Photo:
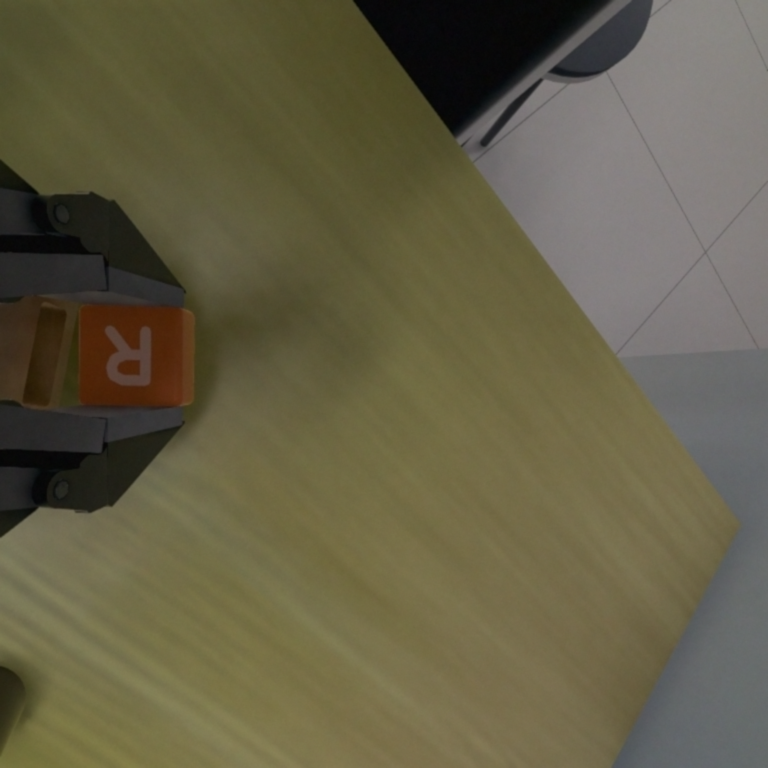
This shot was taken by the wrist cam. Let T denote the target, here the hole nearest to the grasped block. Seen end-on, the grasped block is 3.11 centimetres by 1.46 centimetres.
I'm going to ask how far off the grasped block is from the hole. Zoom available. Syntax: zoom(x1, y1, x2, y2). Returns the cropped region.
zoom(0, 220, 280, 500)
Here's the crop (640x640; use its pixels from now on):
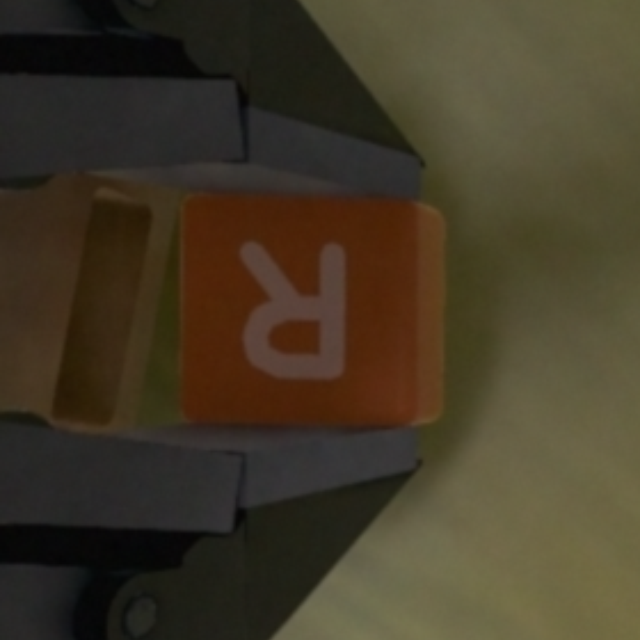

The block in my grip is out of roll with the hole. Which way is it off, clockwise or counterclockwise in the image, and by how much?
Counterclockwise, by 4°.

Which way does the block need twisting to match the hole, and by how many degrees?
Clockwise, 4°

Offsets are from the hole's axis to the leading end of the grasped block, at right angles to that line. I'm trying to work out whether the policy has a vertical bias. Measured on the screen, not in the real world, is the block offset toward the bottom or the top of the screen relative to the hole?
Top

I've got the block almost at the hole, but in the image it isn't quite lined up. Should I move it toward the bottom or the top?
bottom

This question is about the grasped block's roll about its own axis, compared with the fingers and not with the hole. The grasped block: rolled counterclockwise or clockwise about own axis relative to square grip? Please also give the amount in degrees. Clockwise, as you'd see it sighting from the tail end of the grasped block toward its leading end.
Clockwise, 1°

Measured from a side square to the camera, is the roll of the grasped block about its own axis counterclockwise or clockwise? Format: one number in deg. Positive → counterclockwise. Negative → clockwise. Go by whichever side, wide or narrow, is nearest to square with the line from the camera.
-2

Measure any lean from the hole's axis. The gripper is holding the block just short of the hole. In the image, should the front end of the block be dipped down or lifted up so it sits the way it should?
up

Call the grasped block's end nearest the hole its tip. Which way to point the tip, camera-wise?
Toward the camera.

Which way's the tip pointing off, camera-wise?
Away from the camera.
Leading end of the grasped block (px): [202, 310]
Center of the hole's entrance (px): [104, 310]
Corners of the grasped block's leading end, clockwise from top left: [174, 191], [229, 205], [228, 418], [173, 424]
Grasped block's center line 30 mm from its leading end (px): [423, 314]
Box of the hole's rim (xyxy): [47, 183, 154, 426]
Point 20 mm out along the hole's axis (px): [256, 333]
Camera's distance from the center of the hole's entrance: 19.1 cm
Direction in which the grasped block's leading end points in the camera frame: [-1.00, -0.01, -0.06]

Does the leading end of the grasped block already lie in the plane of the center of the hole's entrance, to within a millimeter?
No
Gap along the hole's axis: 12.8 mm
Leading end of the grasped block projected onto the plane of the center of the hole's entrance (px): [105, 295]
